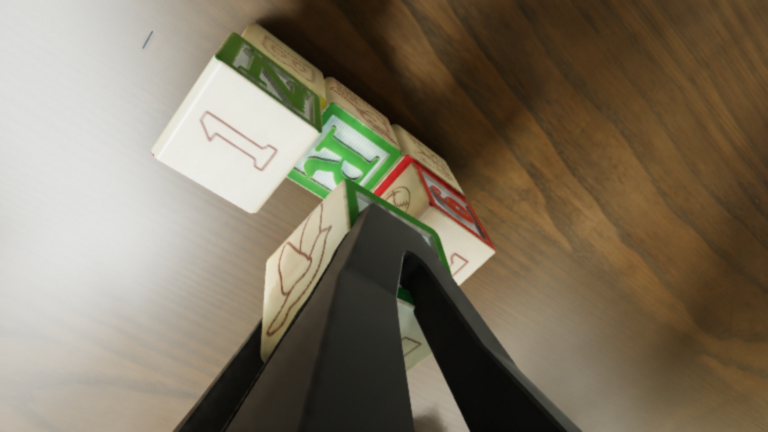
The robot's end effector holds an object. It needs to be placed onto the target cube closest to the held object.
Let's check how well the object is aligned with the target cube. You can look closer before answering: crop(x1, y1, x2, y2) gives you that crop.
crop(190, 30, 570, 410)
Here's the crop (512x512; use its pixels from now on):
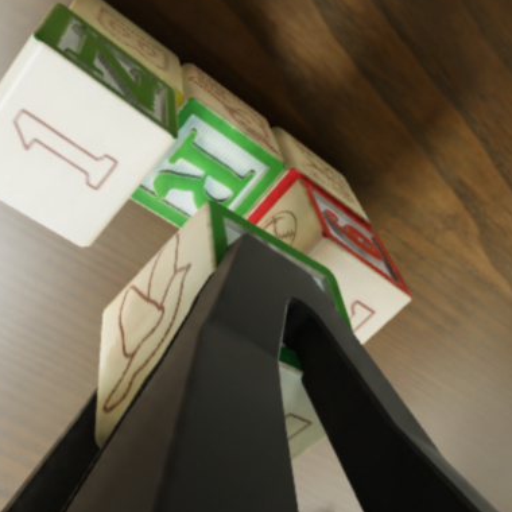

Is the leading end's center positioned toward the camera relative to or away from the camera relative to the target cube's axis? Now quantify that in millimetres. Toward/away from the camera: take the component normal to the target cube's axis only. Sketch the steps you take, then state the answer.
Leading end at (220, 287), target cube at (204, 178)
Gap along the axis ≈ 46.7 mm
Pushed straight on, it lands at (204, 177)
Its miss has a component of 1.7 px toward the camera
Scale that way ≈ 3.75 px/mm
Offset = 1.7 / 3.75 = 0.5 mm
Final answer: toward, 0.5 mm

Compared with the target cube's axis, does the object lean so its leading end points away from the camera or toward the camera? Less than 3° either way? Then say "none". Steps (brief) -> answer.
If it were straight, the object would be seen about 35° from end-on
It's seen about 45° from end-on
Its back end leans 45 - 35 = 10° away from the camera, so its leading end points toward the camera
Final answer: toward
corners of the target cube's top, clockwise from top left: (190, 93), (290, 165), (215, 252), (116, 192)
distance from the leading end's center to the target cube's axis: 0.5 mm
